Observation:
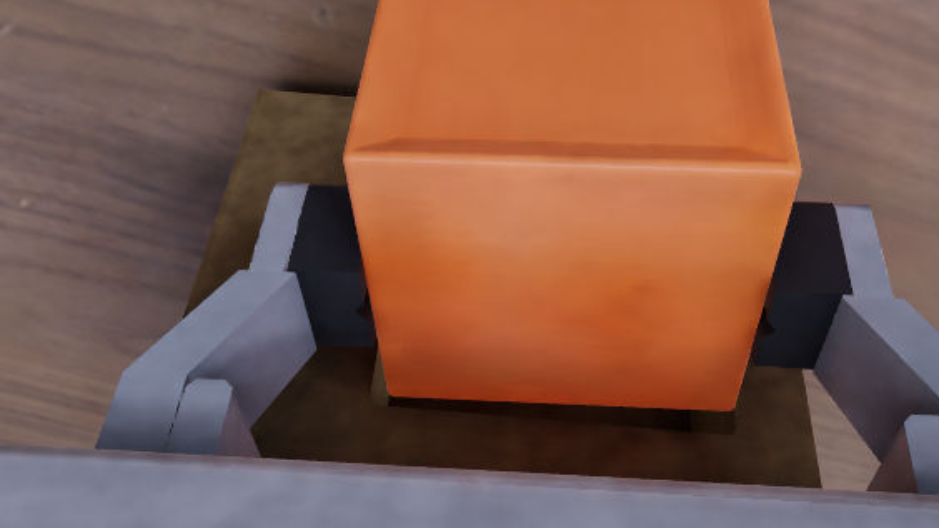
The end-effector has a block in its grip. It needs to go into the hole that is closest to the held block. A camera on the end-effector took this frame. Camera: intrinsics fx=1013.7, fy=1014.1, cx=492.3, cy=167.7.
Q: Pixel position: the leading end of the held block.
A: (562, 270)

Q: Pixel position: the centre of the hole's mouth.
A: (556, 275)

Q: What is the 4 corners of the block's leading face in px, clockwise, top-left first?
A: (424, 156), (707, 164), (735, 414), (387, 399)

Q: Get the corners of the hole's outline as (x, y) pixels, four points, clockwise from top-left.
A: (412, 146), (707, 171), (737, 436), (368, 404)

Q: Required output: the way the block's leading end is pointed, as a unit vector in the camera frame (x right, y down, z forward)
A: [0.03, 0.69, 0.73]

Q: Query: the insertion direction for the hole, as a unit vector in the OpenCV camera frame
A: [-0.05, 0.68, 0.73]

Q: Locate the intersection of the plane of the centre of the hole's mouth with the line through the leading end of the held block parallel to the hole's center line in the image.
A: (559, 289)

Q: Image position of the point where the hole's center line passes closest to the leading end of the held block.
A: (559, 256)

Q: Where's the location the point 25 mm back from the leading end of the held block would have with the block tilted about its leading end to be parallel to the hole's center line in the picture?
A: (579, 171)

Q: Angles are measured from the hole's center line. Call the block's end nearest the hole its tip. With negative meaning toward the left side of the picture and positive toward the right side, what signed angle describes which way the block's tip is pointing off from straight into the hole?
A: +5°

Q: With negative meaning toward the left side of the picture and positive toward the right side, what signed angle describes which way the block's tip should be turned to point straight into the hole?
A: -5°

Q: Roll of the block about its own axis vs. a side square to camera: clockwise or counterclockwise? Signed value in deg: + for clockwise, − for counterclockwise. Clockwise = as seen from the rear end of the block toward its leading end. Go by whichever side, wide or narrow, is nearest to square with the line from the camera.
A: -1

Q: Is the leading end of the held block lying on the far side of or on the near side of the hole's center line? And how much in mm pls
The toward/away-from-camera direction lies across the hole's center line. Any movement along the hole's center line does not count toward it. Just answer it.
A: near side, 3.0 mm

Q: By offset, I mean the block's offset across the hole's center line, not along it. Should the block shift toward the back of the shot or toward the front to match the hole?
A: Toward the back
